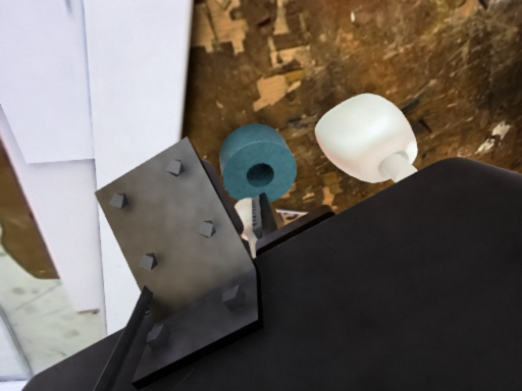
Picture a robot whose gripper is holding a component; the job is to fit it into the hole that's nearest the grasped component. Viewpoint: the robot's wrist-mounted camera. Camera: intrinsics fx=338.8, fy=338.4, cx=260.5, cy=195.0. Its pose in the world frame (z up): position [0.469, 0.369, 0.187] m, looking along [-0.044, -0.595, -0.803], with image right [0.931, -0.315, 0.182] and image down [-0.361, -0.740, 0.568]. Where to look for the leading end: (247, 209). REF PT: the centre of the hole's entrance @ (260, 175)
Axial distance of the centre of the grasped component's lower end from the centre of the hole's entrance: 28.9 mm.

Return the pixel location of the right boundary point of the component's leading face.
(260, 205)
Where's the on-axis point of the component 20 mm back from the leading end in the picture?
(253, 234)
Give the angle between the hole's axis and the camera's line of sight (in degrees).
33 deg
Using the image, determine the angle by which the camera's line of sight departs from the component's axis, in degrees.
37 deg
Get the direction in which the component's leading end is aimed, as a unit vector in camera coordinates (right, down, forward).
[-0.17, -0.56, 0.81]
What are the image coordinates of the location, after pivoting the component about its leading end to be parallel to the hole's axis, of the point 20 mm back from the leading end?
(253, 235)
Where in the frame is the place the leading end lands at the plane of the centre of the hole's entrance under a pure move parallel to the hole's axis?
(239, 179)
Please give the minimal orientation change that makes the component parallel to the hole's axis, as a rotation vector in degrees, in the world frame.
[1, 0, 0]
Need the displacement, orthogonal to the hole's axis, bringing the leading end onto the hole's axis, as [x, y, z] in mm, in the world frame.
[11.8, -2.6, 0.0]
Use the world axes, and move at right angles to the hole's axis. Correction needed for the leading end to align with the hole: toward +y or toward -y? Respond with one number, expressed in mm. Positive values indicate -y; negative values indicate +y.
2.6
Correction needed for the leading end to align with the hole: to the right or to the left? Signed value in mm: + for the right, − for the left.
12.0
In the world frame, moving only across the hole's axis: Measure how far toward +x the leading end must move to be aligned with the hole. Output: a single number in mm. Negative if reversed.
11.8
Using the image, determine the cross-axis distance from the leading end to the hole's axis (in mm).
12.1 mm
